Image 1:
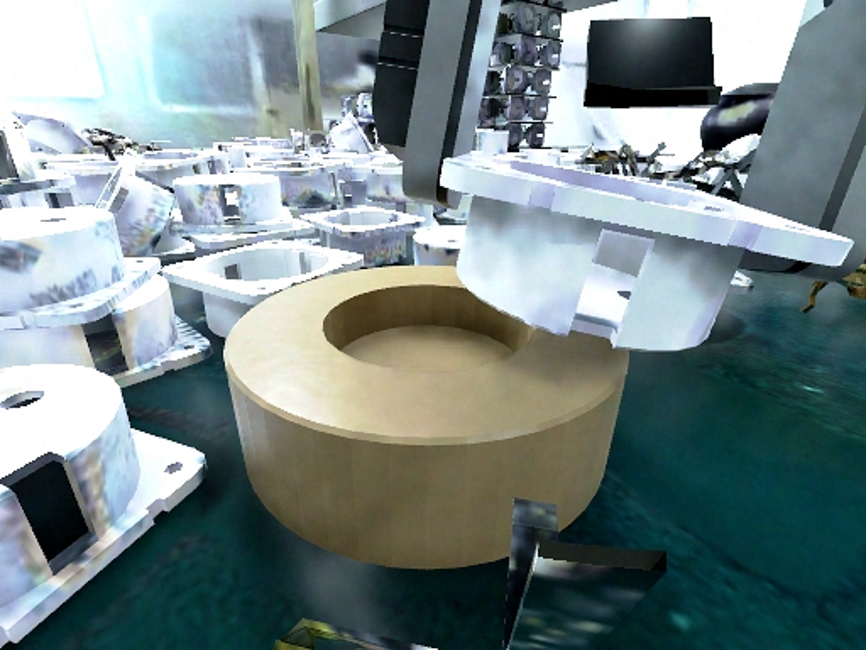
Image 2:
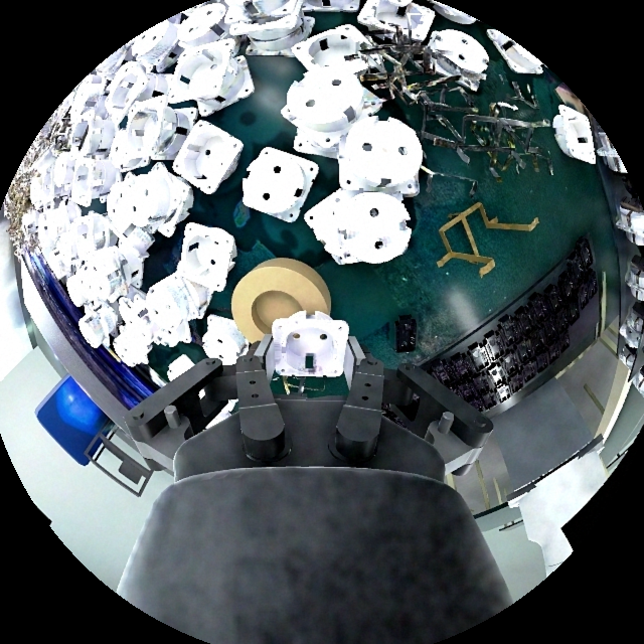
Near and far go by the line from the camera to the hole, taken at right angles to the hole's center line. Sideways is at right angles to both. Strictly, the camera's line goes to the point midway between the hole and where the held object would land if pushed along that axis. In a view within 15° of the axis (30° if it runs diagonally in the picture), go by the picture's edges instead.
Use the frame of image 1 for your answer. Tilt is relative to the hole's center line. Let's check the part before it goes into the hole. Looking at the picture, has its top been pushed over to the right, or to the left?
Right
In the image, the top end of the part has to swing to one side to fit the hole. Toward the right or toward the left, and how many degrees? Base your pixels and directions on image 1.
Toward the left, 9°
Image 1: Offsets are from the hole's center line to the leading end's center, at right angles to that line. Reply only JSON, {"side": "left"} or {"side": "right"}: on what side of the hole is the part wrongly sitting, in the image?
{"side": "right"}
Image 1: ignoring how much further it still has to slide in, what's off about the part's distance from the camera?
it's too close
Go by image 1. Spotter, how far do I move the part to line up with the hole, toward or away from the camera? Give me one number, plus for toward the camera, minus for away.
-8 mm
